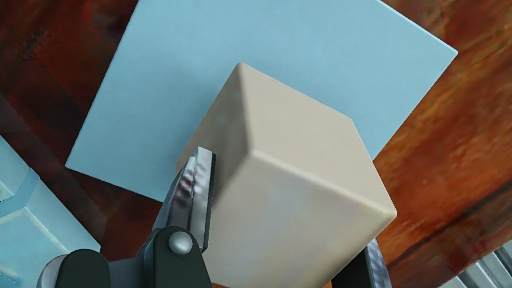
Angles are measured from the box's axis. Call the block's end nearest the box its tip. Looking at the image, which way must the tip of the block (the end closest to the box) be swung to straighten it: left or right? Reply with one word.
left

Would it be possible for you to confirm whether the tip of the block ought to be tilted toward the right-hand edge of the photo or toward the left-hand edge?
It ought to be tilted toward the left-hand edge.

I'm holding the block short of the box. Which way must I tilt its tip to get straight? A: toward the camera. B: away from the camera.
B

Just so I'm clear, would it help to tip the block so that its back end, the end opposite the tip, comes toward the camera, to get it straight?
Yes

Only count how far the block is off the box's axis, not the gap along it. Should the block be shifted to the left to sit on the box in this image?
No

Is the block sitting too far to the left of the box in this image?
Yes

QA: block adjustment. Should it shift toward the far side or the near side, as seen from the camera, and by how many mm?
Far side, 1 mm
